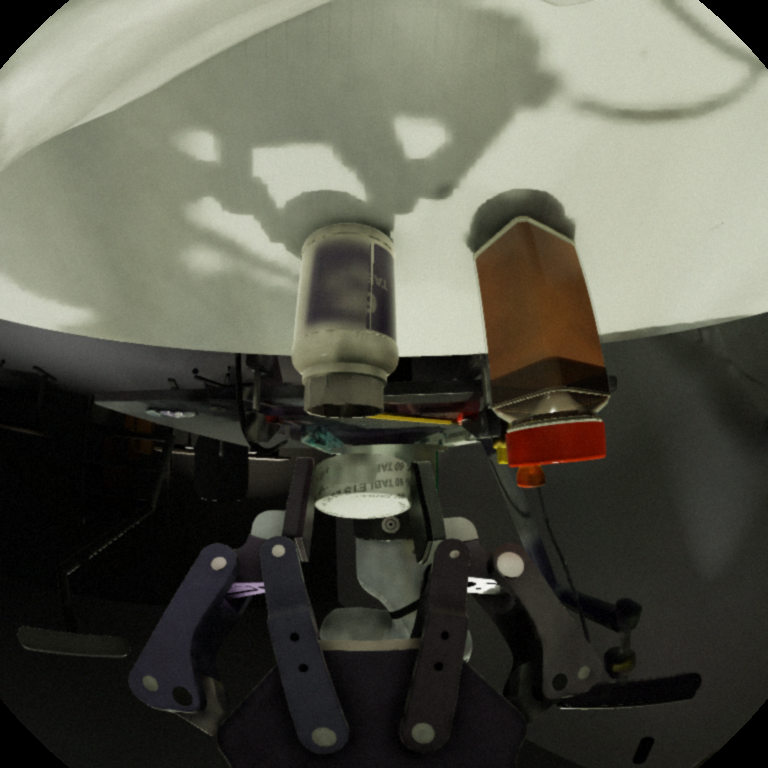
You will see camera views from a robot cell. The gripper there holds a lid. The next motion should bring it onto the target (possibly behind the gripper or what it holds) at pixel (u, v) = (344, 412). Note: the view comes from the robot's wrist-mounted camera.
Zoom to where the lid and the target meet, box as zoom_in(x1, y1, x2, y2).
zoom_in(260, 340, 470, 550)
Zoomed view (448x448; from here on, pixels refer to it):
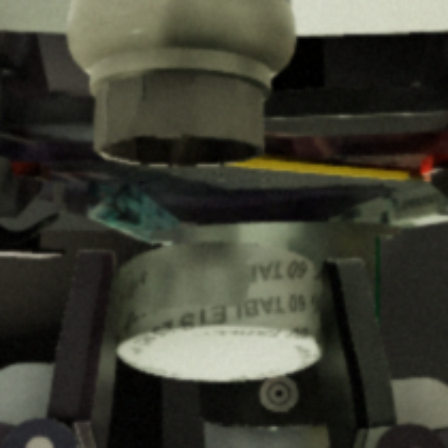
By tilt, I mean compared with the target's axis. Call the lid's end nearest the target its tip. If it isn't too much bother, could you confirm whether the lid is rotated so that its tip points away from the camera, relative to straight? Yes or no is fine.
Yes
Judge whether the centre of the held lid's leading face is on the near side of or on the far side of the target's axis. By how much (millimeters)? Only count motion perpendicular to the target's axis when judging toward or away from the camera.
Unclear from this view: somewhere between 5.0 mm to the near side and 6.0 mm to the far side. I'd look again from closer, or from another side.
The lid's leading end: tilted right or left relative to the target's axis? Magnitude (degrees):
right, 1°
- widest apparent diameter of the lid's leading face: 204 px
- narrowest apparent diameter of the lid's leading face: 74 px
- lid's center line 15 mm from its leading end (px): (219, 358)
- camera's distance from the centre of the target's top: 14.4 cm
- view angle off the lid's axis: 69°
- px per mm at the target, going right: 5.1
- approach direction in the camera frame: [-0.01, -0.97, 0.25]
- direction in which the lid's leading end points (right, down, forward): [-0.03, -0.81, 0.59]
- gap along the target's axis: 25.3 mm
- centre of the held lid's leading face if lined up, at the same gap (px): (179, 283)
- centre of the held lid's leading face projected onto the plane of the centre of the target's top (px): (218, 154)
